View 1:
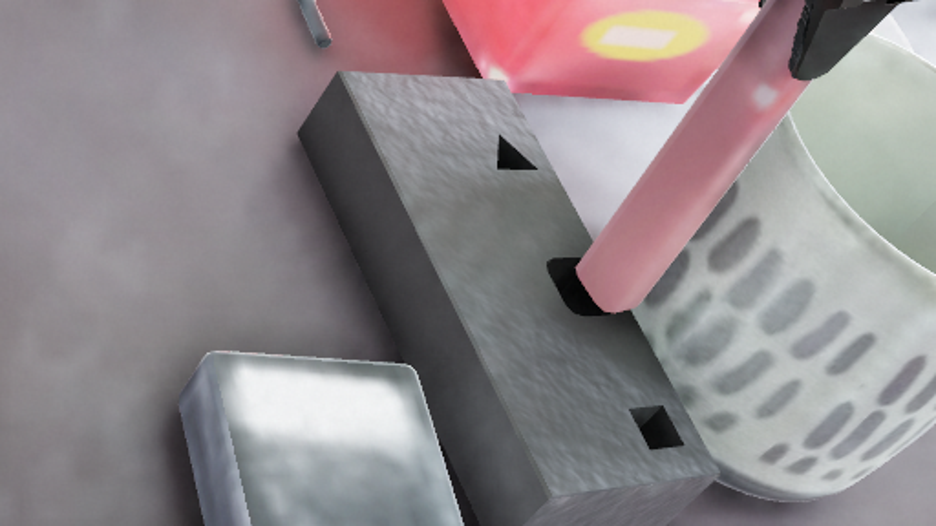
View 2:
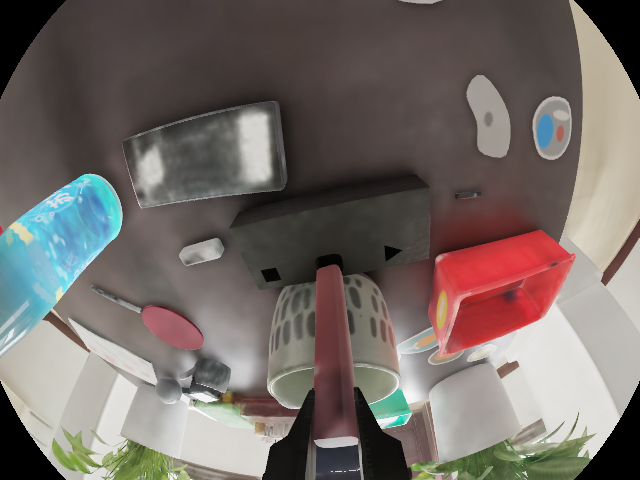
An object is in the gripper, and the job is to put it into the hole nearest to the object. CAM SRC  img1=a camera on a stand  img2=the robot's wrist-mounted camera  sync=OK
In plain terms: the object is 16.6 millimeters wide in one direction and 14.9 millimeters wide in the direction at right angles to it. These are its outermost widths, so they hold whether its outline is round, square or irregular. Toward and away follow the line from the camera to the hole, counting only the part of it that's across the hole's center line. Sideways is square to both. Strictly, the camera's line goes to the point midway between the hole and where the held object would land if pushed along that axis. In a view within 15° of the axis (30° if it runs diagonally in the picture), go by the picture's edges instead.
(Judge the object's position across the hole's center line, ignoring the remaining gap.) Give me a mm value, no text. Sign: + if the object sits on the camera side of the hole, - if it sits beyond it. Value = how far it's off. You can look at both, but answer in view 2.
-7.1
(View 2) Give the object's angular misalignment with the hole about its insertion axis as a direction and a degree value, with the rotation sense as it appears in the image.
anticlockwise 6 deg
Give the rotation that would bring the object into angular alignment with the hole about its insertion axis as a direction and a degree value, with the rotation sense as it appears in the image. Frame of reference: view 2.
clockwise 6 deg
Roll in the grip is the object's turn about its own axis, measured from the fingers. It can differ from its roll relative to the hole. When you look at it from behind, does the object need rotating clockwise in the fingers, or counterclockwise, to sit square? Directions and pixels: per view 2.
clockwise
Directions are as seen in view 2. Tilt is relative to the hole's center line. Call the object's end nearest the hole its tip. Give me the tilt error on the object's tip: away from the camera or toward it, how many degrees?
Away from the camera, 6°
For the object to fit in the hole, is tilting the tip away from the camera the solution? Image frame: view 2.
No
